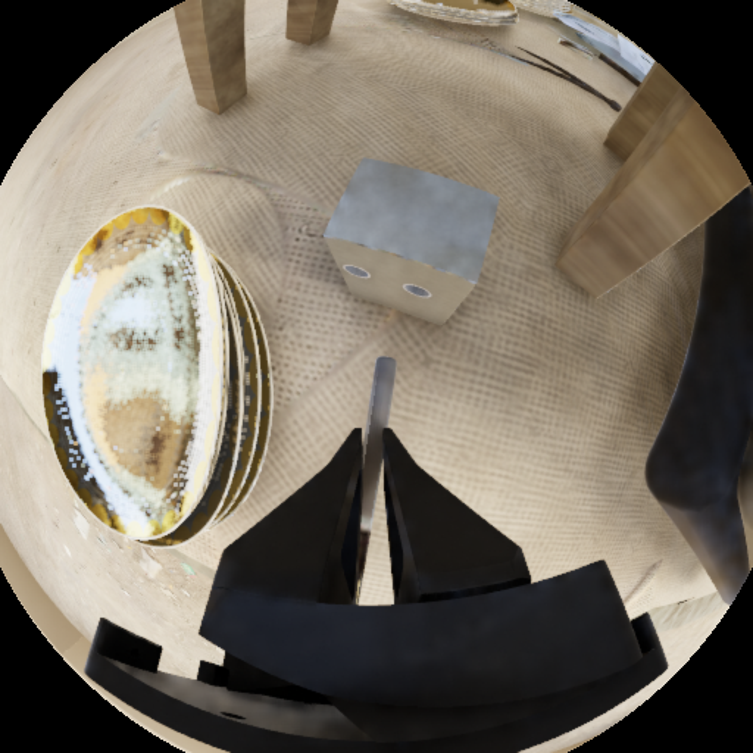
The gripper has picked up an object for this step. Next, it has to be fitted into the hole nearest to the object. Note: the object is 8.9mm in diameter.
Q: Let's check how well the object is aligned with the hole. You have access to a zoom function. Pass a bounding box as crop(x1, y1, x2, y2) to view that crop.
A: crop(280, 240, 480, 440)
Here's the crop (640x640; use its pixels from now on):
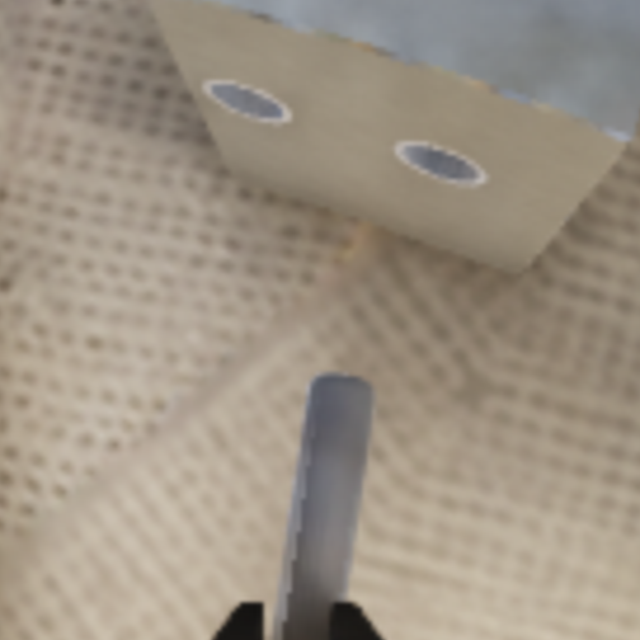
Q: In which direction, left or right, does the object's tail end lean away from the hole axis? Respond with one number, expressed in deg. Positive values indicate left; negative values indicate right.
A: -11
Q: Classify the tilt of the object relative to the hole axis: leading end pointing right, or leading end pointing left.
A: Left
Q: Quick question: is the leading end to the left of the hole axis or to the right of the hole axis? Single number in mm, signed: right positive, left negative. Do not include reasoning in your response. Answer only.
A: -2.5
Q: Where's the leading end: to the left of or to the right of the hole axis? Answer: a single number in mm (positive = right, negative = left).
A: -2.5
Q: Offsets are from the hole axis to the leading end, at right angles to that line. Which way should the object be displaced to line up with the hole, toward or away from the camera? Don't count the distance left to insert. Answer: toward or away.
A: away
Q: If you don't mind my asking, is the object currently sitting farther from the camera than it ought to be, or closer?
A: closer
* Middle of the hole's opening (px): (440, 163)
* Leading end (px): (344, 377)
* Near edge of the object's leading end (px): (345, 371)
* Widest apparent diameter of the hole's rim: 81 px
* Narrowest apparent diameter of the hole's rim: 25 px
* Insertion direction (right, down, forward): [0.34, -0.94, 0.00]
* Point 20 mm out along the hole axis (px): (394, 292)
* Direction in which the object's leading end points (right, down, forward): [0.15, -0.98, 0.11]
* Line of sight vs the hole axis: 71°
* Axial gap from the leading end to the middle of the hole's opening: 34.2 mm
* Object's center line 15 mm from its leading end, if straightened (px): (305, 486)
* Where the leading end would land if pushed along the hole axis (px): (429, 141)
